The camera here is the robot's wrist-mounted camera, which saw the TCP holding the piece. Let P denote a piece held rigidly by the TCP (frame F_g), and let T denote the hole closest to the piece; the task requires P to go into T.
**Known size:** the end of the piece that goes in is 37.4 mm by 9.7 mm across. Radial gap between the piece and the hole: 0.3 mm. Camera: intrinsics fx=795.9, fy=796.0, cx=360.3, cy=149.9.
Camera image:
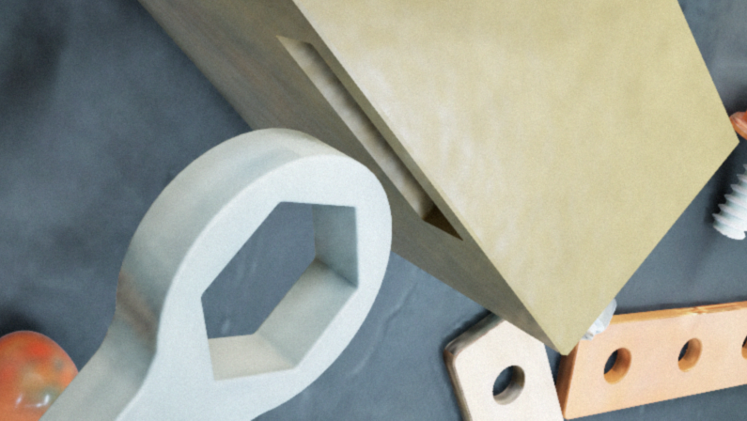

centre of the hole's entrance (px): [374, 143]
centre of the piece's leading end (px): [353, 165]
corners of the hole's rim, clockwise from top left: [274, 34], [311, 43], [464, 241], [422, 220]
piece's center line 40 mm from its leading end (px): [155, 411]
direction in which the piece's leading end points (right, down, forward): [0.61, -0.76, 0.22]
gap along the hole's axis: 4 mm
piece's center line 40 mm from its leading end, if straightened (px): [136, 394]
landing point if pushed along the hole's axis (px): [373, 144]
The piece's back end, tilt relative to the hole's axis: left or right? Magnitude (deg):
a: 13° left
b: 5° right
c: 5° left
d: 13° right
b
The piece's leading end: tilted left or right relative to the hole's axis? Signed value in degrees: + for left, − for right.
5
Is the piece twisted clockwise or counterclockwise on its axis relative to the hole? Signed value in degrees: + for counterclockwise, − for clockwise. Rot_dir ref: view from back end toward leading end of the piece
-18
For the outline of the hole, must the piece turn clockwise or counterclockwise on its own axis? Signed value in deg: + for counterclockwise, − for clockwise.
18
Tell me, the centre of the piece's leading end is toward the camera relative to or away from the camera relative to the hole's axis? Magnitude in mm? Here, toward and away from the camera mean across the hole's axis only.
away, 1 mm
